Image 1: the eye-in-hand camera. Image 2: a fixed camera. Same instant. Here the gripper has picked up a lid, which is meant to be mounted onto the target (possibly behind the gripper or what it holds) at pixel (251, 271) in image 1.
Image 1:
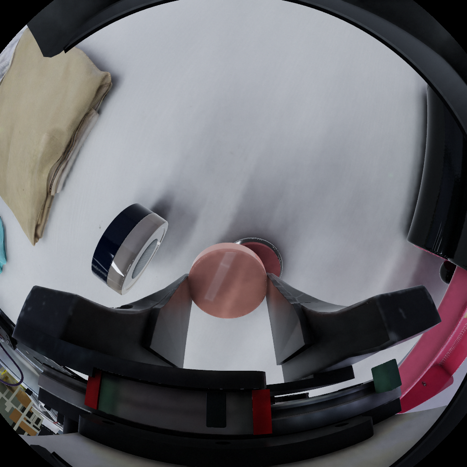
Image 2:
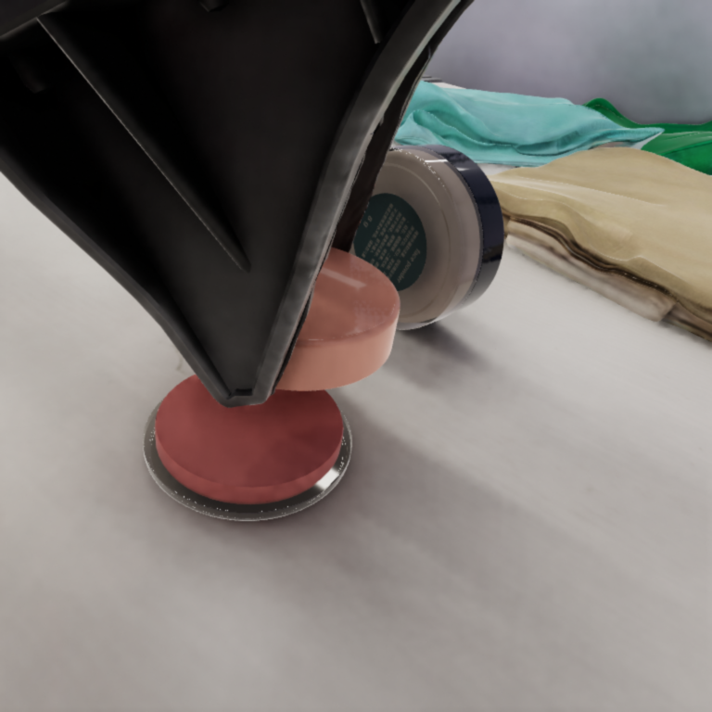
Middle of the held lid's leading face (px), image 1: (227, 278)
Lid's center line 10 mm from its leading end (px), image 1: (227, 285)
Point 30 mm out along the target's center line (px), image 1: (255, 290)
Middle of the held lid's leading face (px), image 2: (291, 326)
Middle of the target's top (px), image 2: (252, 416)
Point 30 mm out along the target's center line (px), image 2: (258, 318)
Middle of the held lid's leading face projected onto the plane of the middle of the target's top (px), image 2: (286, 377)
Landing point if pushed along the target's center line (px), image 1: (228, 268)

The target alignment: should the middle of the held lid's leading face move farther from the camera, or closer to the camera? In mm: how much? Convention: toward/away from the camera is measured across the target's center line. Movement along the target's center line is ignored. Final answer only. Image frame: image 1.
4.8 mm farther

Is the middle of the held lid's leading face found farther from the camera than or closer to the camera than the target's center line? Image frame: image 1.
Closer
